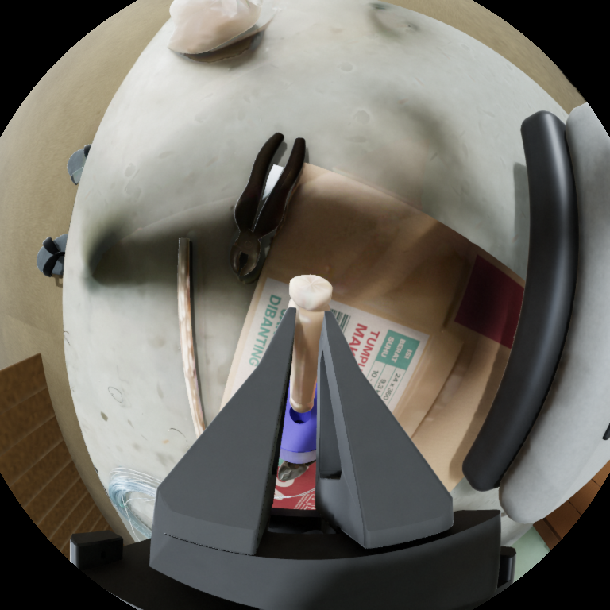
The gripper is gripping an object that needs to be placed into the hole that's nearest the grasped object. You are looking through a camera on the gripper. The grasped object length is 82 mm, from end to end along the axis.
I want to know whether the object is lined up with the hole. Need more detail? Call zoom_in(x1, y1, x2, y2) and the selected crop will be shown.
zoom_in(230, 340, 350, 460)
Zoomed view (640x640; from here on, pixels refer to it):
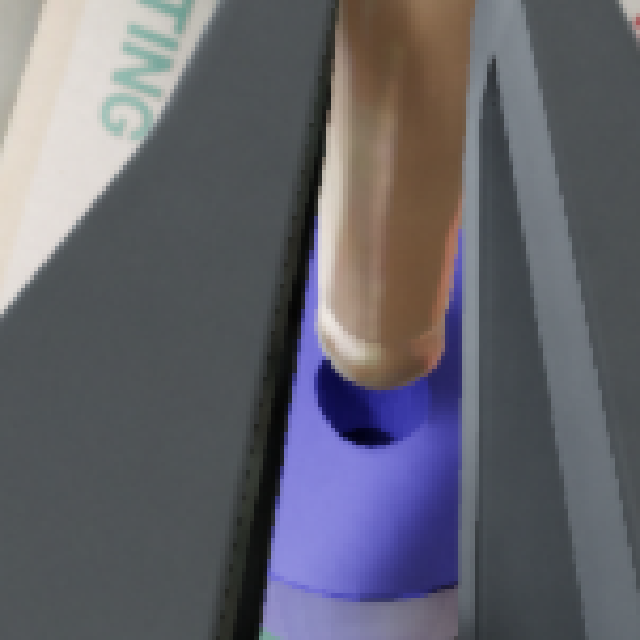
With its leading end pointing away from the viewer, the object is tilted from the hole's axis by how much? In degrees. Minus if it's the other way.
-9.1
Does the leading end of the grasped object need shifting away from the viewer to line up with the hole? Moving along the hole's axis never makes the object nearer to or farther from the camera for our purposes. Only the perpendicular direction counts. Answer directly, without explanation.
Yes
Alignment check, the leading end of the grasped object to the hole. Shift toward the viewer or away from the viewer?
Away
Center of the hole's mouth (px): (372, 392)
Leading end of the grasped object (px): (379, 336)
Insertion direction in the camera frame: [-0.04, 0.72, 0.69]
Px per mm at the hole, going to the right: 7.3
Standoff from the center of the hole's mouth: 32.3 mm
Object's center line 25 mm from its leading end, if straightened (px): (385, 237)
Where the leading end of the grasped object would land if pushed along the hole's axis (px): (373, 426)
